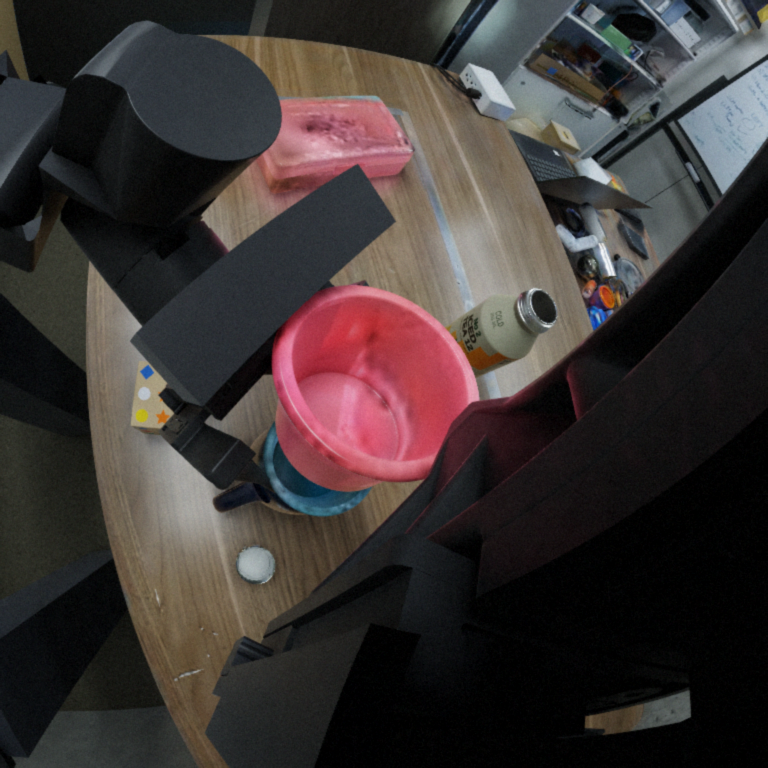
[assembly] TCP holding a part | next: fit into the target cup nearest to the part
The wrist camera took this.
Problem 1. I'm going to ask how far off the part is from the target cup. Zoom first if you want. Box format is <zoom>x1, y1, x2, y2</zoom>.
<zoom>120, 340, 390, 610</zoom>
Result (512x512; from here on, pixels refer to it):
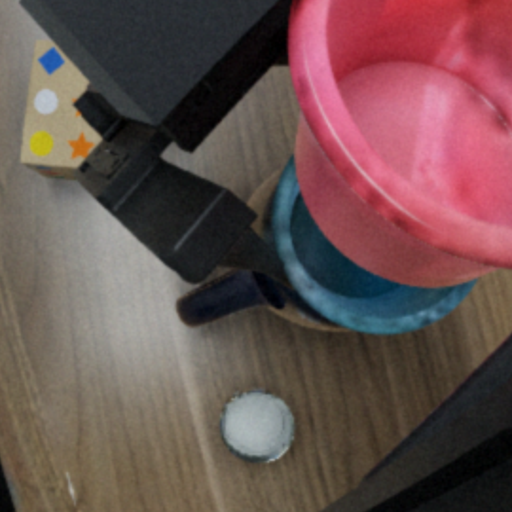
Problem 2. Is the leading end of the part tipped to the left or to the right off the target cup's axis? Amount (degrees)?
Left, 3 degrees
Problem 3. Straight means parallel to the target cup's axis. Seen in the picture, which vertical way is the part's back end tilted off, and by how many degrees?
Up, 17°
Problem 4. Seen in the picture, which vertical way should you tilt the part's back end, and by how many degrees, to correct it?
Down, 17°
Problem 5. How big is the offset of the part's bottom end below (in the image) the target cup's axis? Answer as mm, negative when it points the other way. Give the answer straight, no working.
-5
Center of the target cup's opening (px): (386, 221)
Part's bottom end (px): (417, 168)
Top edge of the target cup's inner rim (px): (388, 124)
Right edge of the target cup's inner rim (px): (478, 224)
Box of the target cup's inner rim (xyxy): [290, 125, 476, 318]
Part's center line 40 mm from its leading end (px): (492, 73)
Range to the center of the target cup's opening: 25.2 cm
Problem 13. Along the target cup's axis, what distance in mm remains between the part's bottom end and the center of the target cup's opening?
Unclear from nearly end-on: roughly 88 to 115 mm. A look from the side would settle it.
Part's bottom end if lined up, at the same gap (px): (487, 196)
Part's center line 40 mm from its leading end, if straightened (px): (485, 137)
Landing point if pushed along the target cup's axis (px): (339, 202)
